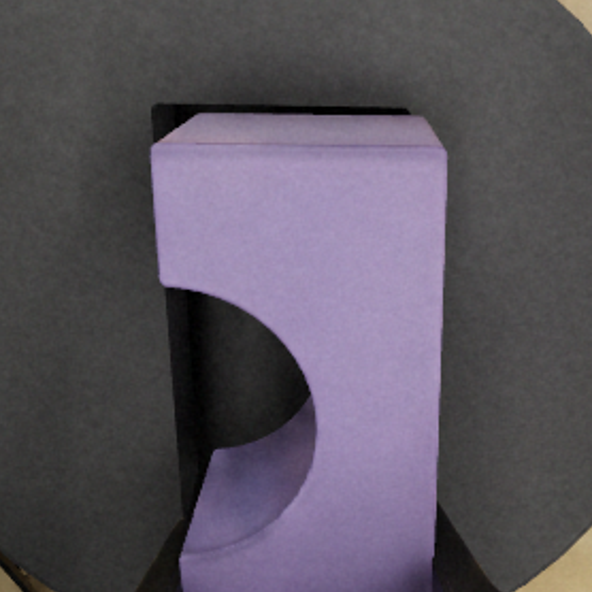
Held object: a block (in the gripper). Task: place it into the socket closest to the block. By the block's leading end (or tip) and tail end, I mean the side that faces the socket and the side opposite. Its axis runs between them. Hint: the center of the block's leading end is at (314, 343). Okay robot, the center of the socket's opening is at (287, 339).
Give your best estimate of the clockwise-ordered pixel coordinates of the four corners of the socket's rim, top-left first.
(150, 102), (411, 107), (398, 531), (184, 533)

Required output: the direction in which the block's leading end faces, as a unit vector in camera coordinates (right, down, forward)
[-0.05, -0.36, 0.93]

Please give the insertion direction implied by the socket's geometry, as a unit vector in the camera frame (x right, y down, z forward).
[-0.06, -0.43, 0.90]

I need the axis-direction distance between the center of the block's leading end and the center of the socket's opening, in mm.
6.3 mm

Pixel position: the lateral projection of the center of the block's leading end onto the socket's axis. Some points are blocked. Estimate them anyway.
(285, 353)

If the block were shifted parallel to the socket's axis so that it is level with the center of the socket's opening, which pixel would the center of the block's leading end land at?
(315, 330)

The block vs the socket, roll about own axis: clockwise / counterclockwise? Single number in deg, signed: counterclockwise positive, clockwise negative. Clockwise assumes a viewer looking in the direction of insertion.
0.3

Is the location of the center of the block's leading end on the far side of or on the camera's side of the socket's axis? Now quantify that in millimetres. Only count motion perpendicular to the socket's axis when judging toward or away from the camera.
Camera's side, 2.3 mm

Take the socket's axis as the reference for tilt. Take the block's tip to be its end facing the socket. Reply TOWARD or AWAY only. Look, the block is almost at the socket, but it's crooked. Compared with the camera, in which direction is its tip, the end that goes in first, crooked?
AWAY

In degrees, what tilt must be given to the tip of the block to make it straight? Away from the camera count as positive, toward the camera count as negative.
-4.2°
